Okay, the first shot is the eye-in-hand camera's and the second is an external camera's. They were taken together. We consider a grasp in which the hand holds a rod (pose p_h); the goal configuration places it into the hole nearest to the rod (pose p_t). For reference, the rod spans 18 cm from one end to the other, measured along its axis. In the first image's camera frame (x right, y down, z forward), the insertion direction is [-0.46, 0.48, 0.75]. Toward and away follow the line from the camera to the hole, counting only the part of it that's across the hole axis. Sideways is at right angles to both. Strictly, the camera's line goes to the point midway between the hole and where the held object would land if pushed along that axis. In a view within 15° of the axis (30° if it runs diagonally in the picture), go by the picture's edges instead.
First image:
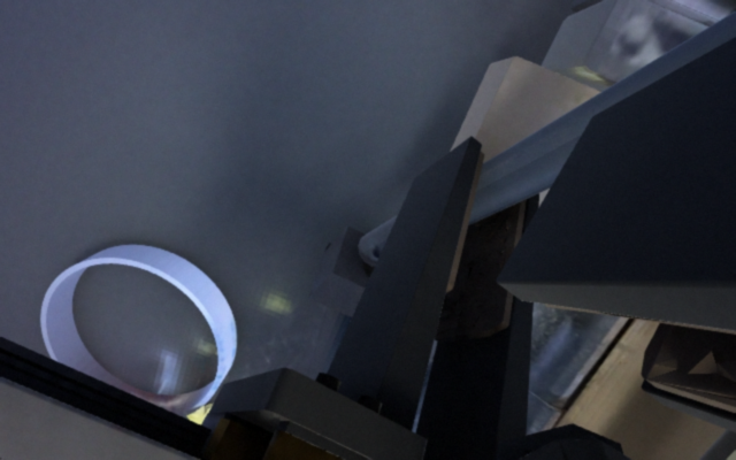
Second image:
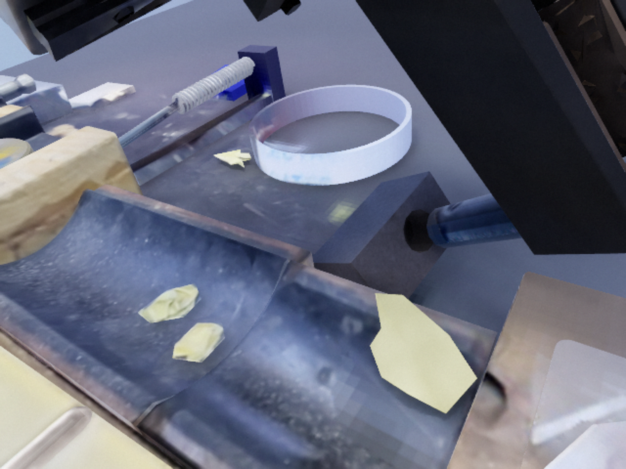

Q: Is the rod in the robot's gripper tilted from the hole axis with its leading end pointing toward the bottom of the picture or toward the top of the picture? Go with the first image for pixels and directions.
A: Up
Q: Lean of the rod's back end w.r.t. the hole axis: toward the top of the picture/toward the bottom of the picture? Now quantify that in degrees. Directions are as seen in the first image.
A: Down, 9.2°
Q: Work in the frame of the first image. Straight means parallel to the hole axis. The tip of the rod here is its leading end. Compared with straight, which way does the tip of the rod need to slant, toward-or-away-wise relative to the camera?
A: Toward the camera
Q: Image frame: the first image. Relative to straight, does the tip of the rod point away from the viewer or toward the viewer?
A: away
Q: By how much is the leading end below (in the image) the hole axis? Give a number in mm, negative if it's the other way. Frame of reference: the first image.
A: -7.0
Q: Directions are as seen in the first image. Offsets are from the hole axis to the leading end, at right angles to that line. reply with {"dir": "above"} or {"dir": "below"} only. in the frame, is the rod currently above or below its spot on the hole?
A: {"dir": "above"}
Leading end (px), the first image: (373, 249)
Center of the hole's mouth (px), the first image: (378, 267)
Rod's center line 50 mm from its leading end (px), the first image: (454, 206)
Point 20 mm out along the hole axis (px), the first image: (403, 245)
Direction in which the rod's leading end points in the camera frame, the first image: [-0.50, 0.31, 0.81]
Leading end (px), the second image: (444, 227)
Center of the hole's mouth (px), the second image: (420, 230)
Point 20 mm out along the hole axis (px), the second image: (467, 227)
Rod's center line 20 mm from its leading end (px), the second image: (485, 219)
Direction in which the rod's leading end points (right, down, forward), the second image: [-0.34, 0.11, 0.93]
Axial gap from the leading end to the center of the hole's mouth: 4.3 mm
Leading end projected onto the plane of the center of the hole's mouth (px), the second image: (434, 228)
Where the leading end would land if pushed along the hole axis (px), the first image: (368, 254)
